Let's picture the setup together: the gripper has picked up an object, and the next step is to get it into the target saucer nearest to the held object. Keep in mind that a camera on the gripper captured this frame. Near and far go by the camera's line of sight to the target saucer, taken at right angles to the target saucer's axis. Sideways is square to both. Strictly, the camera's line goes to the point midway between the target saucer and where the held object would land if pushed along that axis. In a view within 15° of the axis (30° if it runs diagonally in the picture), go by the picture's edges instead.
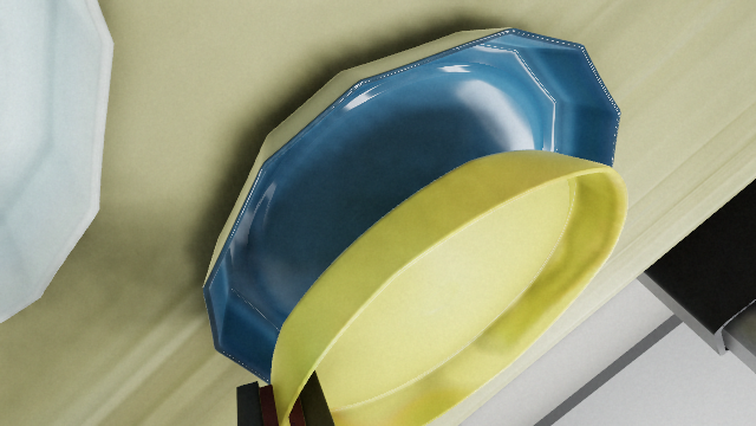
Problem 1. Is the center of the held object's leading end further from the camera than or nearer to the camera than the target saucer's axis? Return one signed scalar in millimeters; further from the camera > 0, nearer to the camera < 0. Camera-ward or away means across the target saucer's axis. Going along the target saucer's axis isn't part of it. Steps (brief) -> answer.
Leading end at (434,293), target saucer at (437,252)
Gap along the axis ≈ 13.9 mm
Pushed straight in, it lands at (411,259)
Its miss has a component of 10.1 px nearer to the camera
Scale that way ≈ 1.73 px/mm
Offset = 10.1 / 1.73 = 5.8 mm
Answer: -5.8
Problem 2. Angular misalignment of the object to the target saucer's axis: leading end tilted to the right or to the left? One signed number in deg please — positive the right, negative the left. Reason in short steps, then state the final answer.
Leading end at (434,293)
10 mm back along its center line: (456,320)
If it were straight, that would be at (454,320)
The difference has a component of 2.3 px to the right
At about 3.68 px/mm, that's 2.3 / 3.68 = 0.6 mm
Its rear end leans asin(0.6 / 10) = 3° that way, so its leading end points to the left
Answer: -3
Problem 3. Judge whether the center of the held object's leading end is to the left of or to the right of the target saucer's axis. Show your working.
Leading end at (434,293), target saucer at (437,252)
Gap along the axis ≈ 13.9 mm
Pushed straight in, it lands at (411,259)
Its miss has a component of 25.9 px to the left
Scale that way ≈ 3.26 px/mm
Offset = 25.9 / 3.26 = 7.9 mm
Answer: Left
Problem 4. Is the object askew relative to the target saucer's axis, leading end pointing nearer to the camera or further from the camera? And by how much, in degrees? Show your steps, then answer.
If it were straight, the object would be seen about 62° from end-on
It's seen about 67° from end-on
Its rear end leans 67 - 62 = 5° further from the camera, so its leading end points nearer to the camera
Answer: 5 deg nearer
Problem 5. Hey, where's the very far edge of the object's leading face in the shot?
(468,335)
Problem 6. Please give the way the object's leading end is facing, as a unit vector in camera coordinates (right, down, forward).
[-0.52, -0.64, 0.57]
